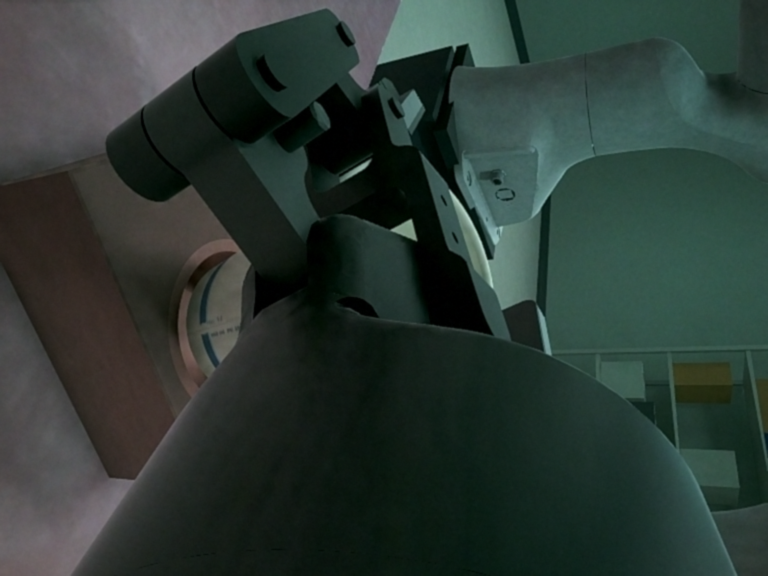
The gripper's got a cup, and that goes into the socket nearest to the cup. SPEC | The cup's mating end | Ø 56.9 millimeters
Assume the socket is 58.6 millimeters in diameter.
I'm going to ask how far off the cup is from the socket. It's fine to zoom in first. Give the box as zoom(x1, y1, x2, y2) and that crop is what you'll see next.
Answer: zoom(60, 220, 350, 510)
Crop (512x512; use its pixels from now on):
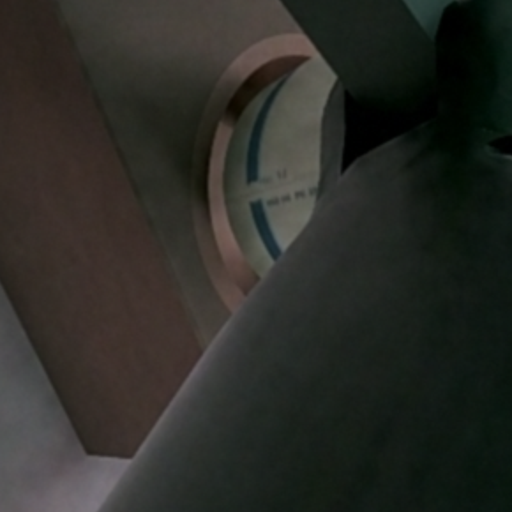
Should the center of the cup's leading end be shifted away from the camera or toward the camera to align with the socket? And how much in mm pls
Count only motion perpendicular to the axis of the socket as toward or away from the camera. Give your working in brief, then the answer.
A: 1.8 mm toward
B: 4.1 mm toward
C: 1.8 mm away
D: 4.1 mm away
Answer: Leading end at (336, 188), socket at (308, 188)
Gap along the axis ≈ 11.0 mm
Pushed straight in, it lands at (295, 190)
Its miss has a component of 12.4 px toward the camera
Scale that way ≈ 3.04 px/mm
Offset = 12.4 / 3.04 = 4.1 mm
=> D
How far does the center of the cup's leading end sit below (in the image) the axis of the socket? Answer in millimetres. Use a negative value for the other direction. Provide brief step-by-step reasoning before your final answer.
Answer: Leading end at (336, 188), socket at (308, 188)
Gap along the axis ≈ 11.0 mm
Pushed straight in, it lands at (295, 190)
Its miss has a component of 2.2 px down in the image
Scale that way ≈ 4.6 px/mm
Offset = 2.2 / 4.6 = 0.5 mm
=> +0.5
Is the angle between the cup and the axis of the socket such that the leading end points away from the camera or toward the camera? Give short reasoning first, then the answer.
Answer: If it were straight, the cup would be seen about 52° from end-on
It's seen about 34° from end-on
Its rear end leans 52 - 34 = 18° toward the camera, so its leading end points away from the camera
=> Away
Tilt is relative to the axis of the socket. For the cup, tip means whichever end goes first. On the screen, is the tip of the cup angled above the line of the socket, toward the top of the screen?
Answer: No
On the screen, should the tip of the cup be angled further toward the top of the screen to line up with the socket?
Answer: Yes
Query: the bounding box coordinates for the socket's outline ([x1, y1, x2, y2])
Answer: [209, 55, 386, 324]
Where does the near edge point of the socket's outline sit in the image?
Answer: (208, 193)
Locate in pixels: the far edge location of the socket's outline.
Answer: (386, 184)
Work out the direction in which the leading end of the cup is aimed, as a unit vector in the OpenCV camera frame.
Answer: [-0.71, 0.19, 0.68]
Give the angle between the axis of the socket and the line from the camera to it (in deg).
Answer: 51
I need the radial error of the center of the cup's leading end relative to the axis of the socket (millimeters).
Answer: 4.1
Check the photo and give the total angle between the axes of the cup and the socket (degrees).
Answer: 20
